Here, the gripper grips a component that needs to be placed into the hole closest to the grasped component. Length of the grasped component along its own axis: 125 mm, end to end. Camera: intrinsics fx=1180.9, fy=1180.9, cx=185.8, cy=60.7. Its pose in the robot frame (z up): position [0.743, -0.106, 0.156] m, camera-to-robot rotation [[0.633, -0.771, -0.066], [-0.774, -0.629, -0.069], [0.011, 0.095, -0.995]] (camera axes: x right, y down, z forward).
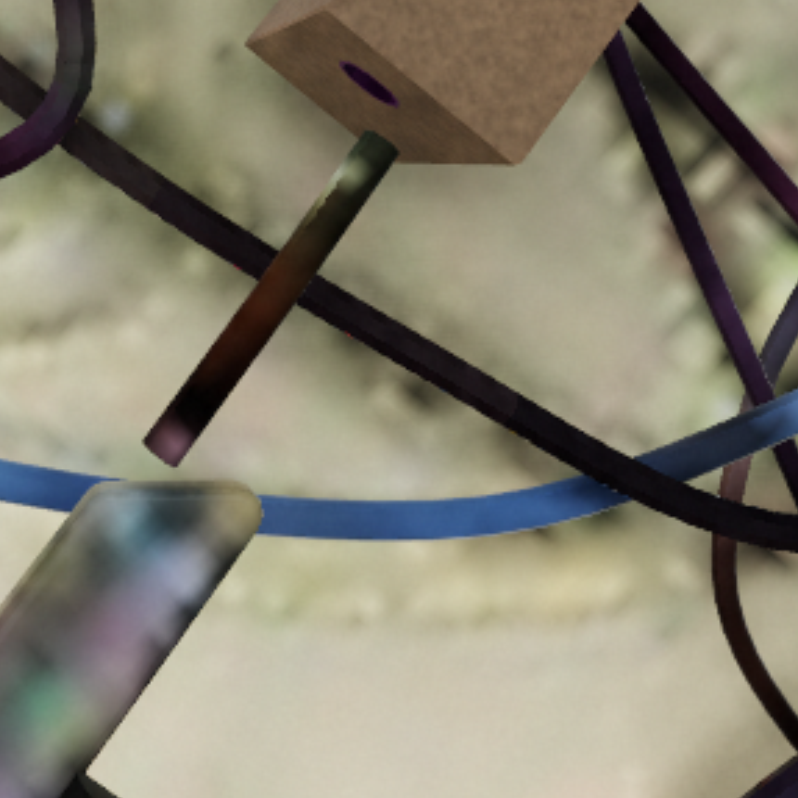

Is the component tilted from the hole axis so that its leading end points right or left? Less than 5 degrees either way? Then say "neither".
neither
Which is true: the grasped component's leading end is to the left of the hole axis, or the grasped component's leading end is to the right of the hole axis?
Right
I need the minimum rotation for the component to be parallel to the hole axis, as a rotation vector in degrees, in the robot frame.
[0, 0, 0]
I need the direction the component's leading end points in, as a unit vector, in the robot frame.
[0.97, 0.00, -0.23]
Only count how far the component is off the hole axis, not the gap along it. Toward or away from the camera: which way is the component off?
Toward the camera
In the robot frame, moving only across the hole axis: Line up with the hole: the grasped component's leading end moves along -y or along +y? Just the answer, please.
+y
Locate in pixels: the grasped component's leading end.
(383, 141)
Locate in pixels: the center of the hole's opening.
(368, 84)
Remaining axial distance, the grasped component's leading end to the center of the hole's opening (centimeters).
0.54 cm
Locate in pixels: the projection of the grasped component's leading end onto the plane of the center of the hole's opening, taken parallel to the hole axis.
(409, 107)
